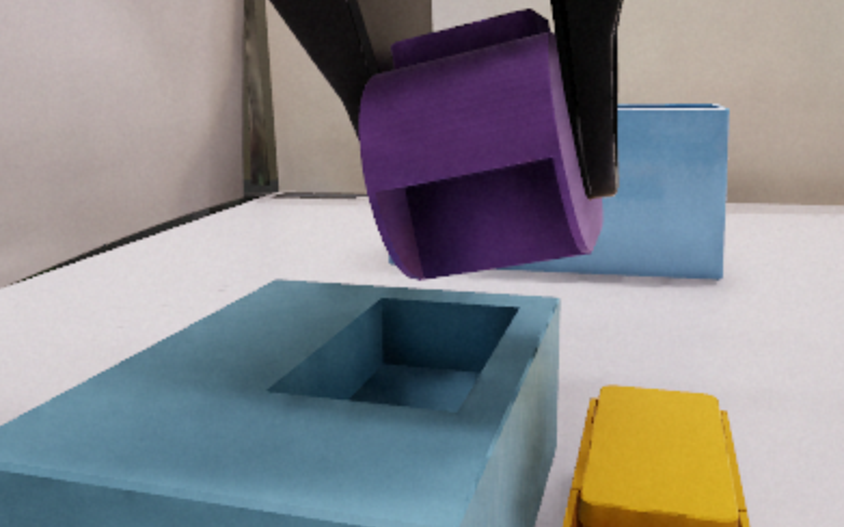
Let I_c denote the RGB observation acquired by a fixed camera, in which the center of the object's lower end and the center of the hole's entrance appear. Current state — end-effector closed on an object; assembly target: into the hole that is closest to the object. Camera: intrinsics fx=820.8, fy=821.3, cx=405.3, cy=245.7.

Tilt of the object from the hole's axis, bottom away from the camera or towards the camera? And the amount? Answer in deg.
4° towards
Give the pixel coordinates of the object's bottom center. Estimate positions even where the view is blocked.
(515, 252)
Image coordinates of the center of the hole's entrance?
(411, 343)
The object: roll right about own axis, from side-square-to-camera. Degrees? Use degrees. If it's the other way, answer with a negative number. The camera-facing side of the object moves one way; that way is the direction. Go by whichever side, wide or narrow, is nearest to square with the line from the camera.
-11
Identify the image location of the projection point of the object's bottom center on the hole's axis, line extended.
(410, 241)
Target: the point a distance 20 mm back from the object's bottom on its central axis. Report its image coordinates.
(495, 151)
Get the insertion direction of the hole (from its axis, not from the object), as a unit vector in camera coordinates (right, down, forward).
[0.01, 0.98, 0.20]
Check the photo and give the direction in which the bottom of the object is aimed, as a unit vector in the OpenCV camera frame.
[0.21, 0.97, 0.12]
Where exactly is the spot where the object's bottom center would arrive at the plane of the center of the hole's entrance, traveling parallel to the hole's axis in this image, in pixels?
(514, 360)
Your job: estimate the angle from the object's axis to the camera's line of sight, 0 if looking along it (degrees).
81
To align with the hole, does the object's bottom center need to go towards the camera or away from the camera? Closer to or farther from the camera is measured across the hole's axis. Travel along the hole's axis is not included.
Away
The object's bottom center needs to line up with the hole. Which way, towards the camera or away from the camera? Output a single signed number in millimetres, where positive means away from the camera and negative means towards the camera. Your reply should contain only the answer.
10
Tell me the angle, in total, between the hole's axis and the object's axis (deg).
12
